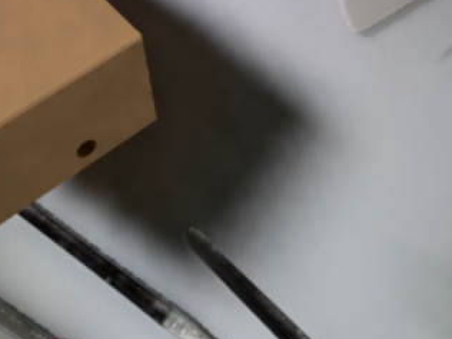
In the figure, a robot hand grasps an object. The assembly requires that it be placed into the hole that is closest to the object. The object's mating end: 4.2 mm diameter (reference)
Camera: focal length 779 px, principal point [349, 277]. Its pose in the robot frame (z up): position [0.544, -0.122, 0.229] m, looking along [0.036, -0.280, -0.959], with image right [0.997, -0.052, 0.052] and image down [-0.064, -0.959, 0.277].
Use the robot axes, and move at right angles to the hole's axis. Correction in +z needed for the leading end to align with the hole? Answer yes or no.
no

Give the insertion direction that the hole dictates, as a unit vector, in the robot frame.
[-0.64, 0.64, -0.43]

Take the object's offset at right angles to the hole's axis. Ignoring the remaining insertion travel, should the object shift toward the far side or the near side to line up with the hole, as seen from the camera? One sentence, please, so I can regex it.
It should shift toward the far side.

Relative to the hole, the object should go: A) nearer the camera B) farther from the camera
B

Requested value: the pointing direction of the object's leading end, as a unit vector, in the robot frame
[-0.62, 0.52, -0.58]

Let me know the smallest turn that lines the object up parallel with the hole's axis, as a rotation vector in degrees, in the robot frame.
[8, 6, -3]

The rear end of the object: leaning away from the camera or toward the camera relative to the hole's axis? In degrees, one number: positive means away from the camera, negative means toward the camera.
-11
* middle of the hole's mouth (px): [86, 148]
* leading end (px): [187, 232]
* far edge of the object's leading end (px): [190, 235]
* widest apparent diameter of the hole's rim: 24 px
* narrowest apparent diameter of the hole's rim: 13 px
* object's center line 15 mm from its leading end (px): [233, 278]
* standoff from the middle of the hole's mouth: 3.5 cm
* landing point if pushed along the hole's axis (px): [80, 121]
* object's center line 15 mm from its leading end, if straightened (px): [236, 283]
